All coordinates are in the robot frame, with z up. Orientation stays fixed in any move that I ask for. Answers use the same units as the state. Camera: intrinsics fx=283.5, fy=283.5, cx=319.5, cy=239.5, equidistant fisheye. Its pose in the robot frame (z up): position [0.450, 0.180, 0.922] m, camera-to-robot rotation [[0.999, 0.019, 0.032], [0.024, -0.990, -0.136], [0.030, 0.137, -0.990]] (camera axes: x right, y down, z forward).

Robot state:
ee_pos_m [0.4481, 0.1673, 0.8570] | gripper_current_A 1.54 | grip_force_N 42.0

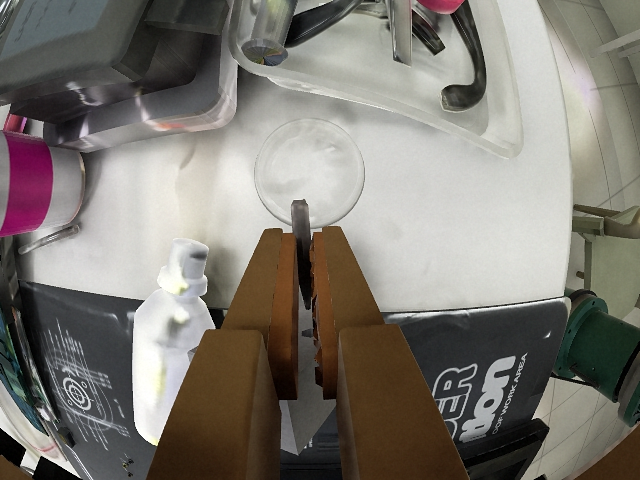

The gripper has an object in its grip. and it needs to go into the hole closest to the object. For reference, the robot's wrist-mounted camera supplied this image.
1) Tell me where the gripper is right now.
[0.4481, 0.1673, 0.8570]
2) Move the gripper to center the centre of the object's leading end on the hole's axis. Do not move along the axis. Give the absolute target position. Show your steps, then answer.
Now at [0.4481, 0.1673, 0.8570]
Move by [-0.0003, 0.0000, -0.0055]
x: 0.4481 - 0.0003 = 0.4478
y: 0.1673 + 0.0000 = 0.1673
z: 0.8570 - 0.0055 = 0.8515
Answer: [0.4478, 0.1673, 0.8515]
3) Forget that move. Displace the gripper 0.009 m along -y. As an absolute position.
[0.4481, 0.1583, 0.8570]
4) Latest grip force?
42.0 N
